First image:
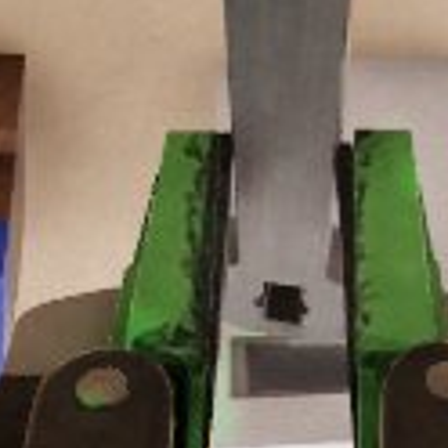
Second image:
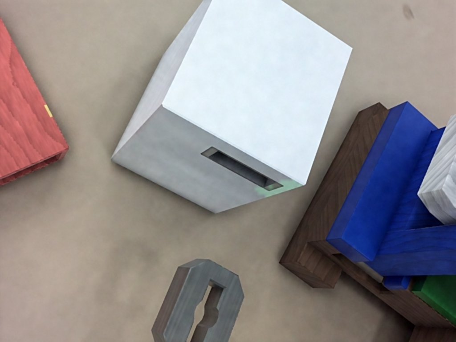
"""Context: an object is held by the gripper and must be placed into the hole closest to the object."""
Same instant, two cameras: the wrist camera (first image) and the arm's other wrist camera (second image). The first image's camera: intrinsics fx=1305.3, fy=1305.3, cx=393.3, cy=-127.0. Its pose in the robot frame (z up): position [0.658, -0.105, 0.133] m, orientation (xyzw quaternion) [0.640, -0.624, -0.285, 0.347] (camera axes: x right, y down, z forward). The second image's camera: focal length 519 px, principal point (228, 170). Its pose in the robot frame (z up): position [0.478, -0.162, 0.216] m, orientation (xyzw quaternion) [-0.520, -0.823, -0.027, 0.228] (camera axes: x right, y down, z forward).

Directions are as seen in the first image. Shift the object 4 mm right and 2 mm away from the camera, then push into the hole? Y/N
No. Roll the object 11.8° counterclockwise, as seen from its tail end. Then make that move, and slide it straight in.
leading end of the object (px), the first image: (285, 311)
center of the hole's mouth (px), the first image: (308, 363)
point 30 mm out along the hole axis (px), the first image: (309, 308)
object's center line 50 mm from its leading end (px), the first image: (288, 188)
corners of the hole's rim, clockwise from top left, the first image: (244, 342), (370, 335), (373, 385), (244, 392)
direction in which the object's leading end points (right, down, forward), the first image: [-0.07, 0.59, 0.81]
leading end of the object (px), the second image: (217, 267)
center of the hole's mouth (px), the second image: (241, 169)
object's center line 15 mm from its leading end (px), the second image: (199, 312)
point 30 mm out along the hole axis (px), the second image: (209, 252)
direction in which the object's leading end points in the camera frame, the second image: [0.36, -0.86, 0.37]
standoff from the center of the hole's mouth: 33 mm
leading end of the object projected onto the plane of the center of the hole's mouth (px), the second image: (253, 174)
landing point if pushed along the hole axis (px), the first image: (287, 373)

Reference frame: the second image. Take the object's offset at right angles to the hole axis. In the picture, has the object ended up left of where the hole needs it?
No

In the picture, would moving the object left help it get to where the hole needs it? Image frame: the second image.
Yes
